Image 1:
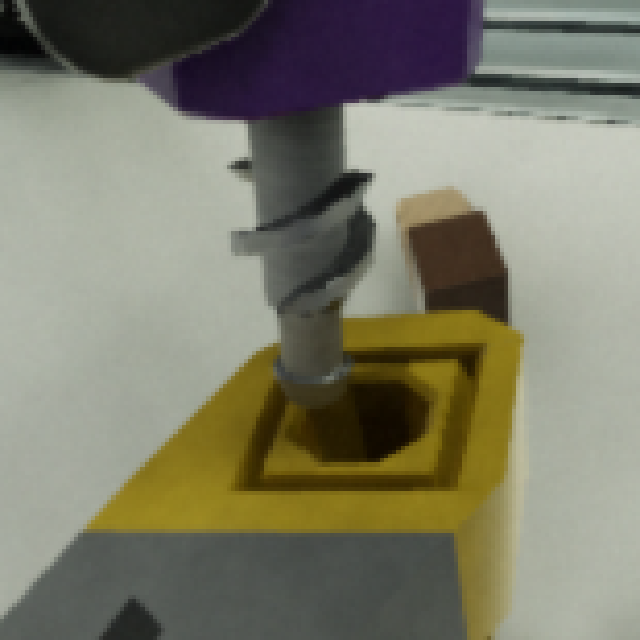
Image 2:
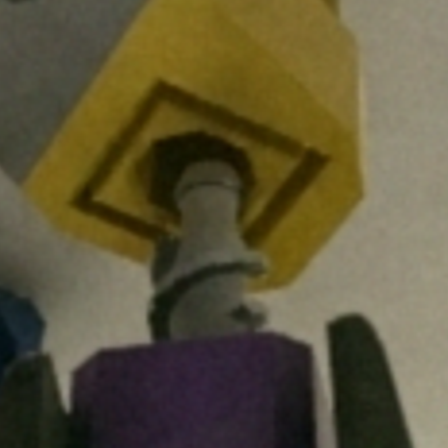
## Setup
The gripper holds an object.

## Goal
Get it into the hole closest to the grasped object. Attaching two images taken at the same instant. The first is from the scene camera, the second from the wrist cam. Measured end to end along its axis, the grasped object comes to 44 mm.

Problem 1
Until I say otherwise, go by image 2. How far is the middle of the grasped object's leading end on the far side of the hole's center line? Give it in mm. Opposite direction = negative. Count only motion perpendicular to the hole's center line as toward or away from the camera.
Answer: -3.7

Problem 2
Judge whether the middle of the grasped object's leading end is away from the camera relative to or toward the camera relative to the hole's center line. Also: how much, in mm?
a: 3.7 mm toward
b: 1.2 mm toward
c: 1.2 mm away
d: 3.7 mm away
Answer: a

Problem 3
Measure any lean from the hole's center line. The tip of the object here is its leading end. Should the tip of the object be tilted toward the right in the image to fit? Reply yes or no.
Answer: yes

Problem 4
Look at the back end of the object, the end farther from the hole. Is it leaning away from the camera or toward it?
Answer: Away

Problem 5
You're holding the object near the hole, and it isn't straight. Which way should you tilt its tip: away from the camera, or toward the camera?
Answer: away
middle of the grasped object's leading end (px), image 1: (314, 395)
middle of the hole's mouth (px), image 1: (362, 414)
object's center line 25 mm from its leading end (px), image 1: (289, 33)
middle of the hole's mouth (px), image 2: (194, 181)
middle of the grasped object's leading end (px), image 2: (209, 173)
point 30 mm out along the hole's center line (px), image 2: (166, 439)
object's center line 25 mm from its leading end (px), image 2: (207, 417)
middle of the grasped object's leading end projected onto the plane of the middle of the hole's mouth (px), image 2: (211, 156)
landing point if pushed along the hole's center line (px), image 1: (320, 417)
